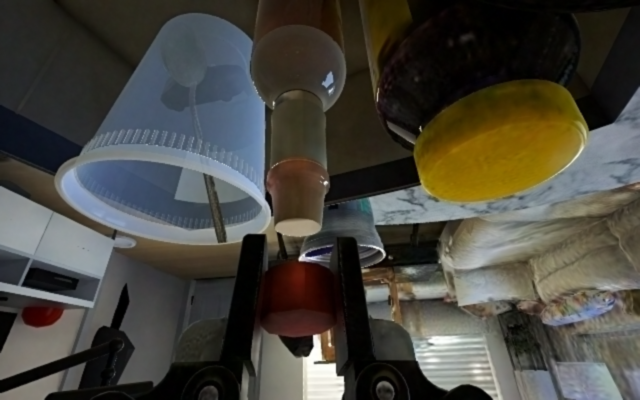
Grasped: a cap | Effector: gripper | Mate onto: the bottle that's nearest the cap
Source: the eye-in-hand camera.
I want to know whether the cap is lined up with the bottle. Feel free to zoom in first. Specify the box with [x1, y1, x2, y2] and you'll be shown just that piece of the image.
[180, 150, 390, 360]
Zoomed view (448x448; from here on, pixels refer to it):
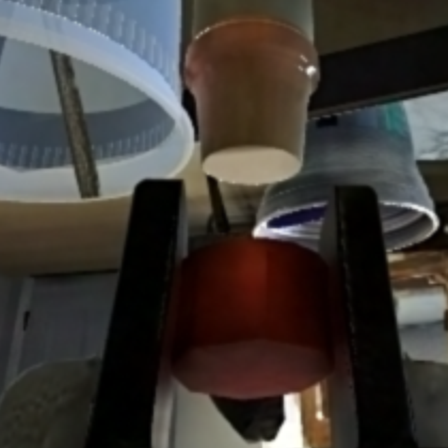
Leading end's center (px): (252, 277)
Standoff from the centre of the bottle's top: 20.9 mm
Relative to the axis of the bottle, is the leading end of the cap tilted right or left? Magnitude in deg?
0.0 degrees
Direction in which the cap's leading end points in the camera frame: [-0.04, -0.74, 0.67]
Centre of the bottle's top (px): (252, 166)
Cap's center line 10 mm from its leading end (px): (252, 339)
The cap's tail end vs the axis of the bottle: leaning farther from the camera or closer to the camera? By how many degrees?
Closer, 13.5 degrees
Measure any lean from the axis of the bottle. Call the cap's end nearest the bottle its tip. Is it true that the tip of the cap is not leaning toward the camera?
Yes
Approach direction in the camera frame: [-0.03, -0.88, 0.48]
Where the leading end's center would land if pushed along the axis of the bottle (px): (253, 155)
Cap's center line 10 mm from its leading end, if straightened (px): (252, 344)
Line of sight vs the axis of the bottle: 66.9 degrees
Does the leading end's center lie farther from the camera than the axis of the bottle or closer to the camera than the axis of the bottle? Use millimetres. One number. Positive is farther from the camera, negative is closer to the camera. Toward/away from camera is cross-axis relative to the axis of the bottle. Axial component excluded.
-4.7
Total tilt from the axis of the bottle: 13.5 degrees
